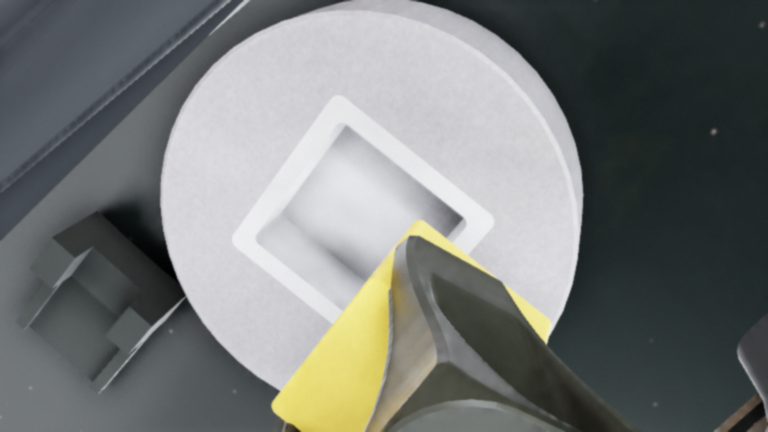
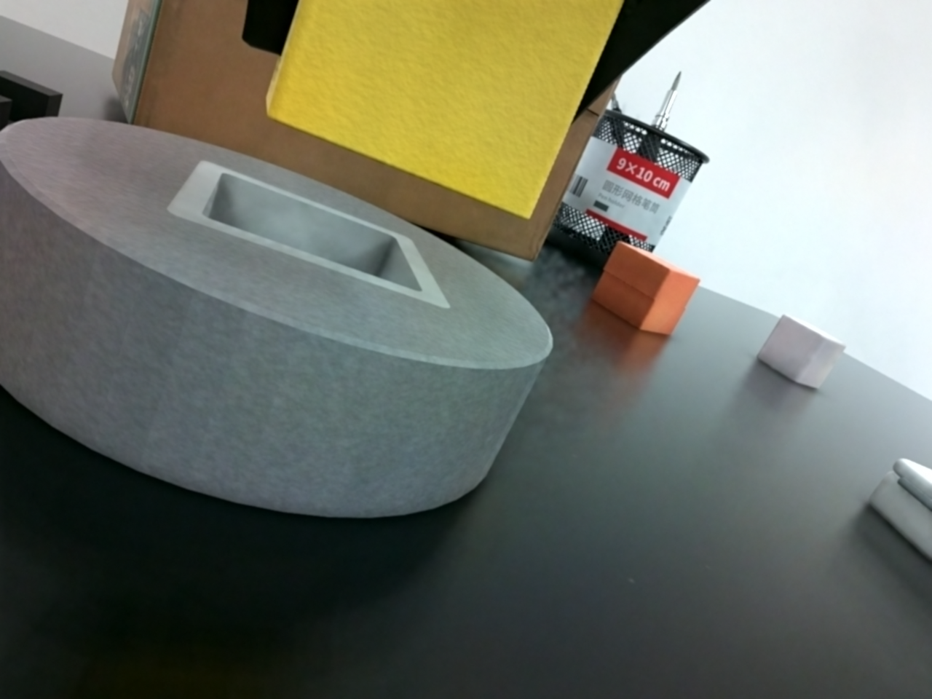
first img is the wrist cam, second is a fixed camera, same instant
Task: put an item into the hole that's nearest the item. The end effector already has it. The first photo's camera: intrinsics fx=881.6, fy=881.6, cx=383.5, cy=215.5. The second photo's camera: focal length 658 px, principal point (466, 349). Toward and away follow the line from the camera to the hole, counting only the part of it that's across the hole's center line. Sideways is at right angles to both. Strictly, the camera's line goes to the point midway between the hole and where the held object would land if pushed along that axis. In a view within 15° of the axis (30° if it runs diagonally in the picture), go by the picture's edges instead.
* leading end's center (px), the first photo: (435, 329)
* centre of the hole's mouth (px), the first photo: (357, 231)
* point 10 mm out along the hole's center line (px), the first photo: (345, 246)
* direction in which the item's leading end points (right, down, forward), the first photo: [0.28, -0.31, 0.91]
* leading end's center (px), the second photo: (387, 156)
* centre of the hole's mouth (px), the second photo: (315, 228)
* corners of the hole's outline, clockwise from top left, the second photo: (222, 171), (395, 236), (424, 293), (200, 215)
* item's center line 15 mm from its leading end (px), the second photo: (424, 52)
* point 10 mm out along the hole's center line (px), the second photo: (334, 177)
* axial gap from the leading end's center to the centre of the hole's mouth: 20 mm
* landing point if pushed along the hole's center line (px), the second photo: (340, 277)
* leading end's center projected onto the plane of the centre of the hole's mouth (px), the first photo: (451, 290)

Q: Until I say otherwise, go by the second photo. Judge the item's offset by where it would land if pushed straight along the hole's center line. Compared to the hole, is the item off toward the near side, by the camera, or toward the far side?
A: Toward the near side, 24 mm.

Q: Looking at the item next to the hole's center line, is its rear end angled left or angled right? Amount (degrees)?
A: 1° left

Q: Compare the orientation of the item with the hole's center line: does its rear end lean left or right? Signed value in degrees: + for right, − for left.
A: -1

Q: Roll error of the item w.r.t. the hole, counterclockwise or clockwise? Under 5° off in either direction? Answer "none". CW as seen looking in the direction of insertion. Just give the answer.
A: none

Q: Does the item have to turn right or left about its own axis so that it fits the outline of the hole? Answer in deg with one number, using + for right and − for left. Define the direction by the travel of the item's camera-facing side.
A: -1

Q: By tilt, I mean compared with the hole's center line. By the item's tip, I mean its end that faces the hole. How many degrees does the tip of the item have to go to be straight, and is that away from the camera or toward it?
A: 2°, away from the camera

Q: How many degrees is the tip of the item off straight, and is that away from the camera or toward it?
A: 2°, toward the camera
